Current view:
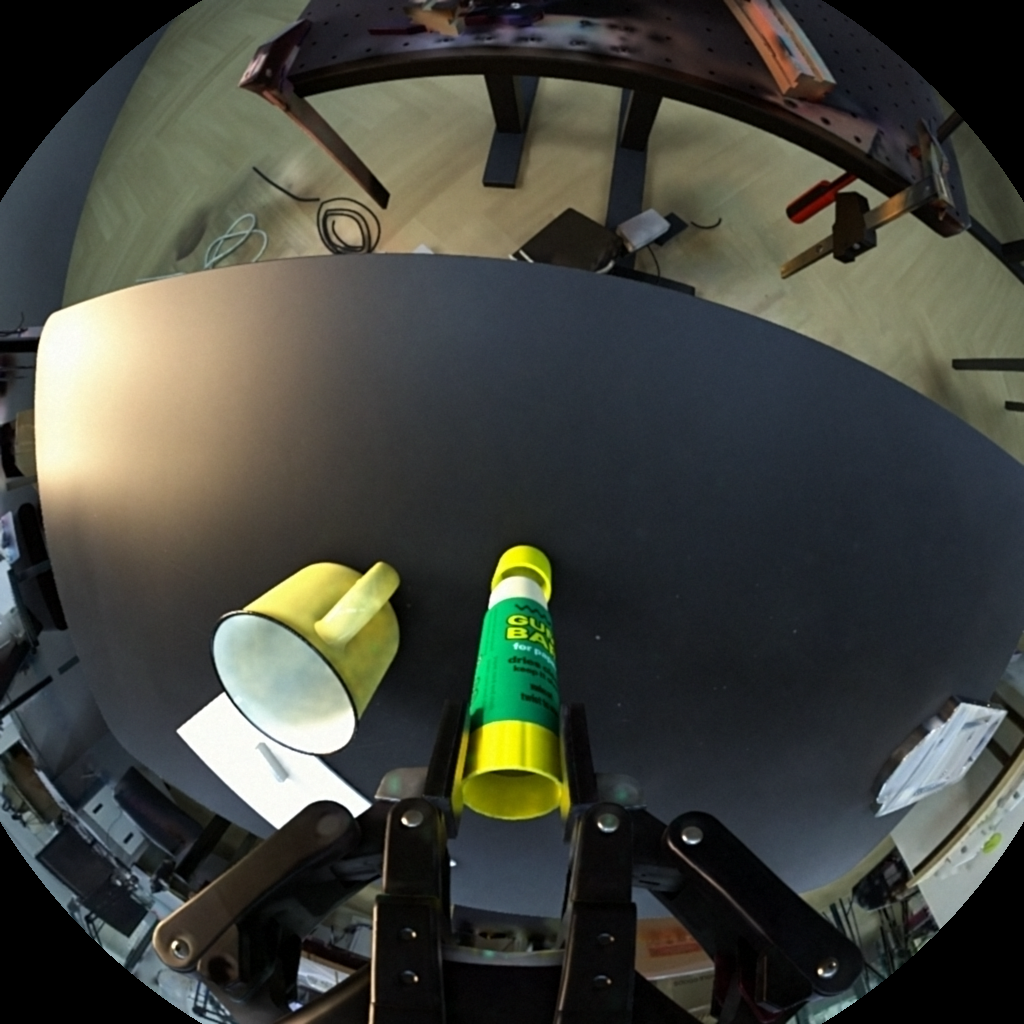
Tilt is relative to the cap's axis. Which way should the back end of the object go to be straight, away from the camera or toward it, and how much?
Toward the camera, 4 degrees.
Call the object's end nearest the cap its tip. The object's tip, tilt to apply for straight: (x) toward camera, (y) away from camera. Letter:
y
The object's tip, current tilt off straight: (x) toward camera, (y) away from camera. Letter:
x
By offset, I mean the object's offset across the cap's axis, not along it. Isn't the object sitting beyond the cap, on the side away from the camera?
No
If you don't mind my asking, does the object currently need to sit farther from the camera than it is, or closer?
farther
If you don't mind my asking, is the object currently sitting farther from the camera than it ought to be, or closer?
closer
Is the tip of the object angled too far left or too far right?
Too far left
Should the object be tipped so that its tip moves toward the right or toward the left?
Its tip should move toward the right.
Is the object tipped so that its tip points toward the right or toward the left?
Its tip points toward the left.
